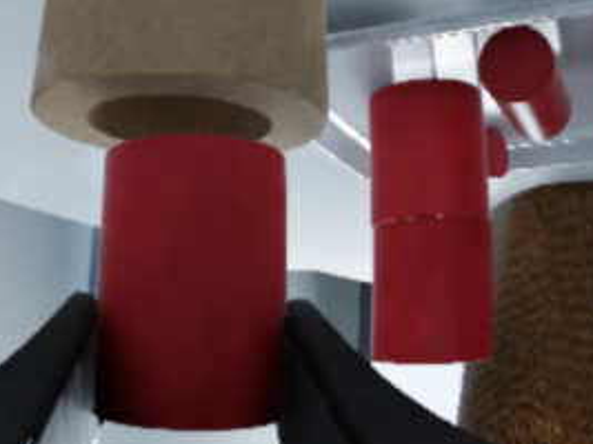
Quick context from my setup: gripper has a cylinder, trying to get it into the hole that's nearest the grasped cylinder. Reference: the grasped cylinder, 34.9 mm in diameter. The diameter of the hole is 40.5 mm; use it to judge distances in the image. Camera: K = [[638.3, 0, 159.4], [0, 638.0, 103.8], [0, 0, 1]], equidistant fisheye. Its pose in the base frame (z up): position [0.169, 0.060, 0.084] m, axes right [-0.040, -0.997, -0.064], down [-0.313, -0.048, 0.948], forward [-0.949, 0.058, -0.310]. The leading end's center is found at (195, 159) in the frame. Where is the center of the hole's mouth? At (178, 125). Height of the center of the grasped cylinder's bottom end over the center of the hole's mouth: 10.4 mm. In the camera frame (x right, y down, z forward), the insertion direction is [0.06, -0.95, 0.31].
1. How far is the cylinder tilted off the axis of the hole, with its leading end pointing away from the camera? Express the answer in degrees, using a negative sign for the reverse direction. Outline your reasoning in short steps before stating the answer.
If it were straight, the cylinder would be seen about 77° from end-on
It's seen about 75° from end-on
Its back end leans 77 - 75 = 2° closer to the camera, so its leading end points farther from the camera
So: +2
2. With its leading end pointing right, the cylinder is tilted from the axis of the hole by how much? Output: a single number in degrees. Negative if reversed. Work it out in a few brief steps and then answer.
Leading end at (195, 159)
30 mm back along its center line: (191, 315)
If it were straight, that would be at (186, 315)
The difference has a component of 5.0 px right
At about 5.41 px/mm, that's 5.0 / 5.41 = 0.9 mm
Its back end leans asin(0.9 / 30) = 2° that way, so its leading end points left
So: -2
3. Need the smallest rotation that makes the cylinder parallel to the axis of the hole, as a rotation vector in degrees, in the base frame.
[-2, -1, 0]
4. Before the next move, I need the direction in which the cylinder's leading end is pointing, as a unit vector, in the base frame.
[-0.02, 0.03, -1.00]
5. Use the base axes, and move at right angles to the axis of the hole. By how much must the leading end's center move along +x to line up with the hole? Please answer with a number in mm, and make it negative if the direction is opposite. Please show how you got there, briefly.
Move right ≈ -3.7 mm, along [-0.01, -1.00, 0.00]
Move farther from the camera ≈ 13.0 mm, along [-1.00, 0.01, 0.00]
x: -3.7 × -0.01 + 13.0 × -1.0 = -13.0 mm
So: -13.0
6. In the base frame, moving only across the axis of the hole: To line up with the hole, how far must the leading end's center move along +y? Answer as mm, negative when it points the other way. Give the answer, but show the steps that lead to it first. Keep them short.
Move right ≈ -3.7 mm, along [-0.01, -1.00, 0.00]
Move farther from the camera ≈ 13.0 mm, along [-1.00, 0.01, 0.00]
y: -3.7 × -1.0 + 13.0 × 0.01 = 3.8 mm
So: +3.8
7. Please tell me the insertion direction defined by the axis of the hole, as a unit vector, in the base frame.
[0.00, 0.00, -1.00]
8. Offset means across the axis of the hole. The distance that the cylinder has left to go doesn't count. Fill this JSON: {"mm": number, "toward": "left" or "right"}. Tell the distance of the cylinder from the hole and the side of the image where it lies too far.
{"mm": 3.7, "toward": "right"}
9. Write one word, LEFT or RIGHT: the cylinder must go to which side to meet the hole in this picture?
LEFT
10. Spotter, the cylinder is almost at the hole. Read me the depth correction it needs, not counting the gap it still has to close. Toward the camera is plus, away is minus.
-13.0 mm
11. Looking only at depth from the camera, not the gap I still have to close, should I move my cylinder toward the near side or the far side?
Toward the far side.
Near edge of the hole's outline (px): (179, 95)
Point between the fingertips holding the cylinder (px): (190, 340)
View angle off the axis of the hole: 74 degrees
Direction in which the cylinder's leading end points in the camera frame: [0.03, -0.94, 0.33]
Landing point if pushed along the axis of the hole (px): (197, 108)
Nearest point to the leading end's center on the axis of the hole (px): (176, 172)
